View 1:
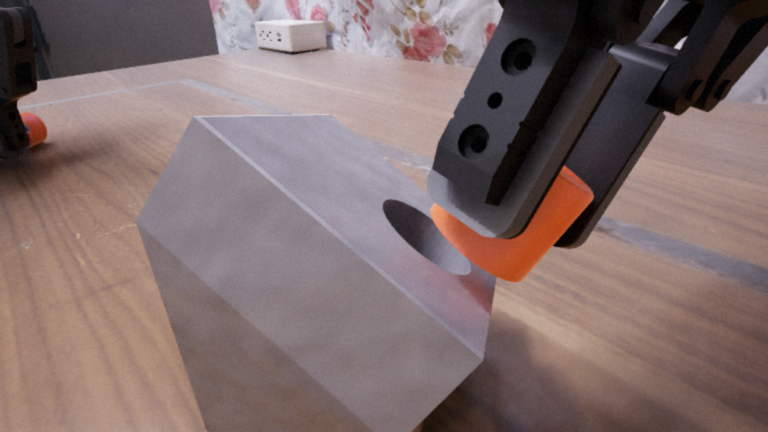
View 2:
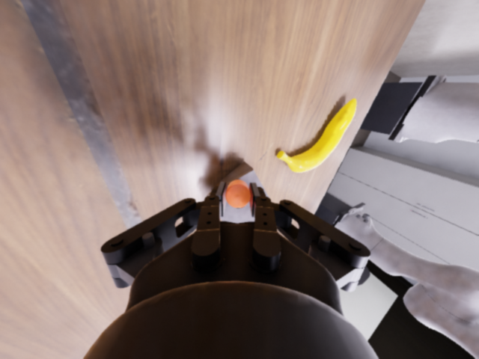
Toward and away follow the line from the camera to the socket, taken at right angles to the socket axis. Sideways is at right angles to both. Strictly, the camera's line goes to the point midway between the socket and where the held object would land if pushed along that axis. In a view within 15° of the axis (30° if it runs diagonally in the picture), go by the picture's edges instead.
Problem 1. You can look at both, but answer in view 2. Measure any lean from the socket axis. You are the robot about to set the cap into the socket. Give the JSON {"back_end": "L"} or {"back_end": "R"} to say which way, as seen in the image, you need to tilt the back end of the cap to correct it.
{"back_end": "L"}
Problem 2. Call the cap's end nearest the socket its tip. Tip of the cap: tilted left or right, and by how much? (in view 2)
Left by 3°
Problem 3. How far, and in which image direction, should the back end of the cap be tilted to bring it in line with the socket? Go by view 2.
3° to the left
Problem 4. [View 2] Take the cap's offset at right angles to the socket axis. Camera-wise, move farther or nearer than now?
Farther
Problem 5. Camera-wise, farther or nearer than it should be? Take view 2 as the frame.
Nearer
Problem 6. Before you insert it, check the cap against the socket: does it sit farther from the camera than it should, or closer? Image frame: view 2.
Closer
